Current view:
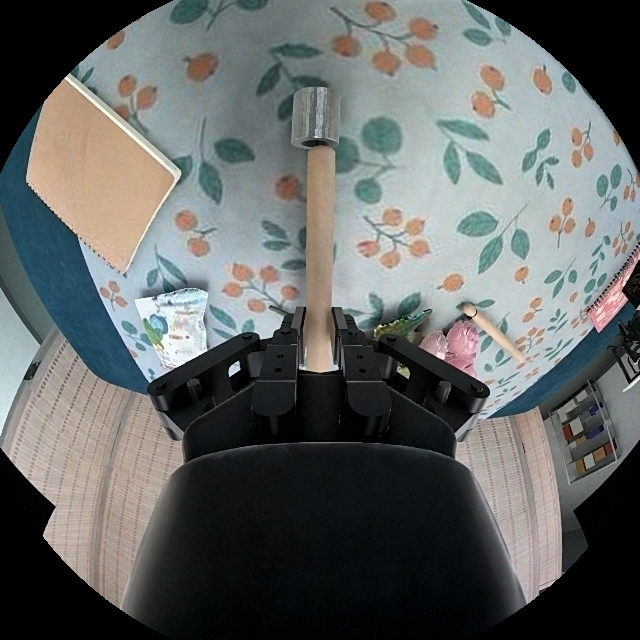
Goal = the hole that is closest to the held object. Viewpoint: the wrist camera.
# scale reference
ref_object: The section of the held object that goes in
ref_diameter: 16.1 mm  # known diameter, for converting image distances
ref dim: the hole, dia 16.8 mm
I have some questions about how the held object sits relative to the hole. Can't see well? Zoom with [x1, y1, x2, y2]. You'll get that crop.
[290, 130, 390, 230]
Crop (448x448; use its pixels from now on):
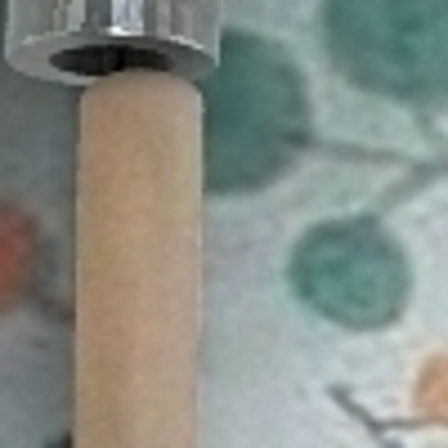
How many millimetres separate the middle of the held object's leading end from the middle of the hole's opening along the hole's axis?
1.8 mm
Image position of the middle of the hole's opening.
(112, 62)
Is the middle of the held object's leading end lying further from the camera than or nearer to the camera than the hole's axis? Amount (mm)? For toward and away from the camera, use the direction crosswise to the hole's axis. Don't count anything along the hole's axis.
Hard to tell from this view: somewhere between 8.0 mm nearer and 2.0 mm further. A closer look or another angle would help.
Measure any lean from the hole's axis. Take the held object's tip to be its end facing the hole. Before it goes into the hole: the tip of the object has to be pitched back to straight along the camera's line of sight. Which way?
Toward the lens
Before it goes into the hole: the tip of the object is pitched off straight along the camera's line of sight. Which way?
Away from the lens
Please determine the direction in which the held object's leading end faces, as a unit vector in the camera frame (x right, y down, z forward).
[0.02, -0.93, -0.37]
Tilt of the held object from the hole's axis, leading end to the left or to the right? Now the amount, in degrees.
Left, 1°
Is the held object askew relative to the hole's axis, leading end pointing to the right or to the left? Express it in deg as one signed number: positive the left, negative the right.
1
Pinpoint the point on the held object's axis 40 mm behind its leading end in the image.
(136, 357)
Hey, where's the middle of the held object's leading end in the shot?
(142, 75)
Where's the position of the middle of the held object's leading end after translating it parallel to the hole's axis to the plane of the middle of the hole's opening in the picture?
(142, 63)
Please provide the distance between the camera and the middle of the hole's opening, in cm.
15.6 cm
